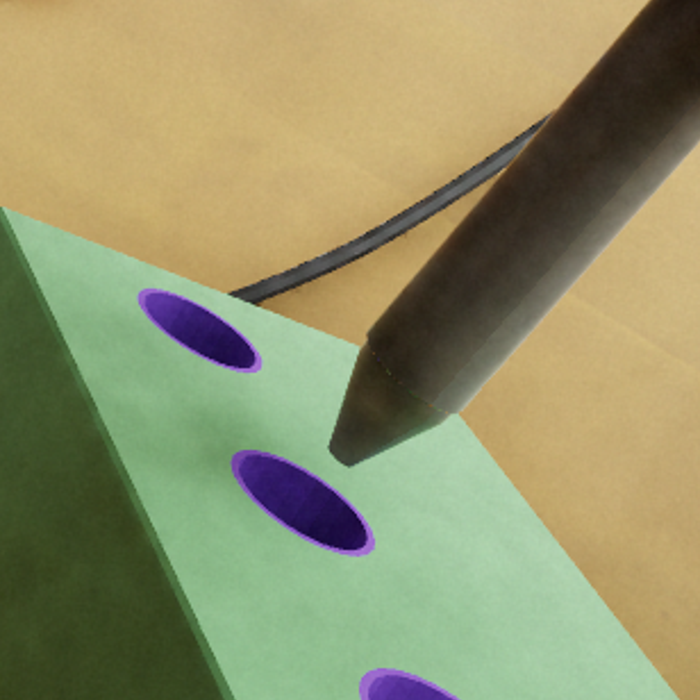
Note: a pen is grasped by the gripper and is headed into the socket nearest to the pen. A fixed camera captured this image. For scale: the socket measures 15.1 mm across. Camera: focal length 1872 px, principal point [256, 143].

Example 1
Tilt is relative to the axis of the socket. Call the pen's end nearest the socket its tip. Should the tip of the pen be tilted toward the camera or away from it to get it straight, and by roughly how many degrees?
Toward the camera, 2°

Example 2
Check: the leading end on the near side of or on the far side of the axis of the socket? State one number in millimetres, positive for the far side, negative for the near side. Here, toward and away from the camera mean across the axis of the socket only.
0.4

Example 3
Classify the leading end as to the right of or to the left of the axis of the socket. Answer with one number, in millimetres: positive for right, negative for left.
0.6

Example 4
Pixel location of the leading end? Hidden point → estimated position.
[337, 459]

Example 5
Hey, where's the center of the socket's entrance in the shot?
[303, 501]

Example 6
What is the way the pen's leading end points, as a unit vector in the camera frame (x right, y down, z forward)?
[-0.61, 0.75, 0.26]

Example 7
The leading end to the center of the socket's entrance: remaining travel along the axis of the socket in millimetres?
5.6 mm

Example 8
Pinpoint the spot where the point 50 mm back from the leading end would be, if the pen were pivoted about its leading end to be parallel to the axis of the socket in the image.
[608, 36]

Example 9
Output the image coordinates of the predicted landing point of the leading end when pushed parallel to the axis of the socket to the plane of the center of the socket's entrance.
[309, 503]
